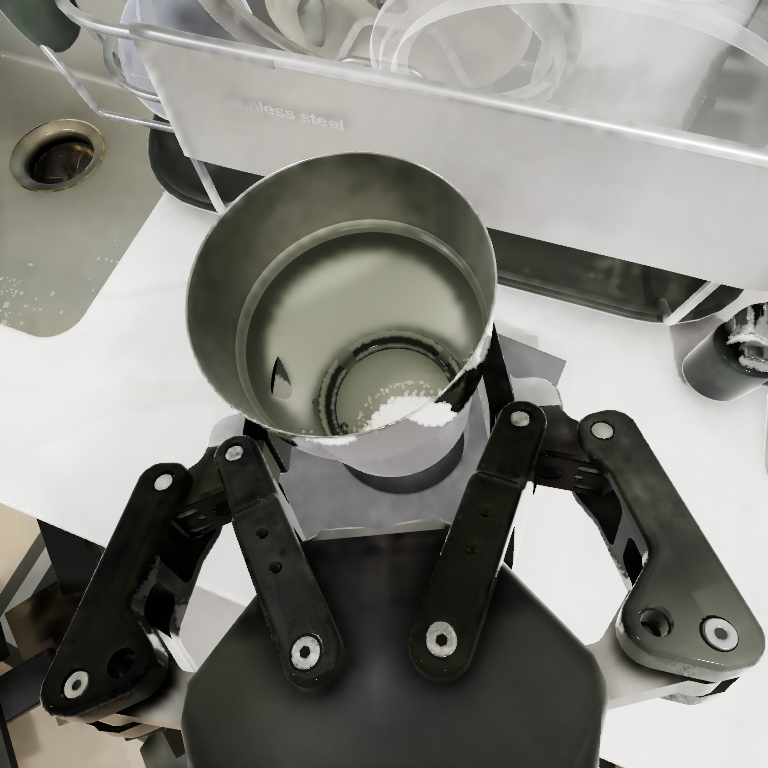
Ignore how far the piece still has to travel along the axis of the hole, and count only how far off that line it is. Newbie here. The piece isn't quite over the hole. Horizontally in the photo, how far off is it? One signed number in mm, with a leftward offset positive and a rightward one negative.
+2.5 mm
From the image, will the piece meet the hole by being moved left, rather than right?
No
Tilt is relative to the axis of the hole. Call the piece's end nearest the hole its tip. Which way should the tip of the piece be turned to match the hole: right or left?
Left
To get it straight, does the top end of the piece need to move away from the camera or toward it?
Away
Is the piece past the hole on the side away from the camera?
No
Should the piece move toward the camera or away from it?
away
